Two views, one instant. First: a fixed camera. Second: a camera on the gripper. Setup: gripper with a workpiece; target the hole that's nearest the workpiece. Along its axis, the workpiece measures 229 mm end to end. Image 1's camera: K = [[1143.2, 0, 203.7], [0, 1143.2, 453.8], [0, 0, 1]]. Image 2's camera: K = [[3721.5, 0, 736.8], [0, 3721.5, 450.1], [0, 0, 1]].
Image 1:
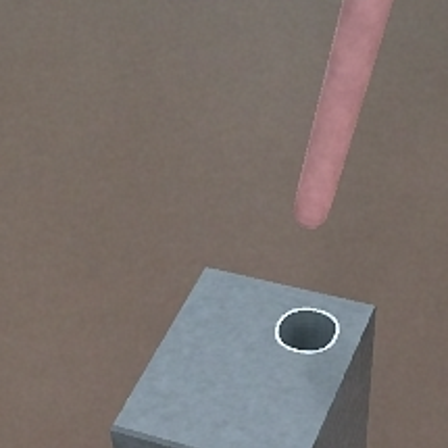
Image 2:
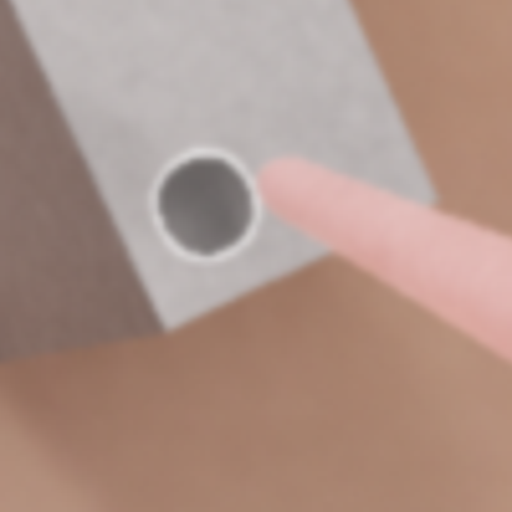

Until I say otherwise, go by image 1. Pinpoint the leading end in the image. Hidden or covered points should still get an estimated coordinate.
x=306, y=225
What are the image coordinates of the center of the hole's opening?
x=307, y=330
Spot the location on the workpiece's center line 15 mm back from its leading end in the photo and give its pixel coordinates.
x=337, y=111
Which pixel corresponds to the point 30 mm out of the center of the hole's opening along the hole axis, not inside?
x=308, y=131
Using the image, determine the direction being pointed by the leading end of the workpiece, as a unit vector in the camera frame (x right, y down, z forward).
[-0.15, 0.66, 0.74]
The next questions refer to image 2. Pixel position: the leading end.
x=280, y=182
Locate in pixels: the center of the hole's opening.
x=206, y=205
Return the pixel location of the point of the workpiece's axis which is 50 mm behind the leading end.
x=461, y=272
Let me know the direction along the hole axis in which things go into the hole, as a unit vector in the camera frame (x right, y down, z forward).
[-0.43, 0.02, 0.90]
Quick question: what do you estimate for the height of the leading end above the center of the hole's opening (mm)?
17.2 mm
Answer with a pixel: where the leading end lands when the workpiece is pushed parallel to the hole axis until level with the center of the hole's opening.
x=206, y=203
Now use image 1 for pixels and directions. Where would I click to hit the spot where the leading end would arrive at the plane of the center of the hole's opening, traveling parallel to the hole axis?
x=306, y=330
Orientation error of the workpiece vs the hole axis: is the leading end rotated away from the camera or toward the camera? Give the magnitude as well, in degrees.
Toward, 4°
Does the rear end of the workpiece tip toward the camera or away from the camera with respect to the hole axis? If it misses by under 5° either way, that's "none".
none
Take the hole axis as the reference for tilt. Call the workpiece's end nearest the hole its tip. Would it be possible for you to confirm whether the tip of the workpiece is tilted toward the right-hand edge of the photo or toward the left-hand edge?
It is tilted toward the left-hand edge.
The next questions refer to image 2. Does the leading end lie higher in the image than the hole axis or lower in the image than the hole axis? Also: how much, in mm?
Higher, 0.2 mm
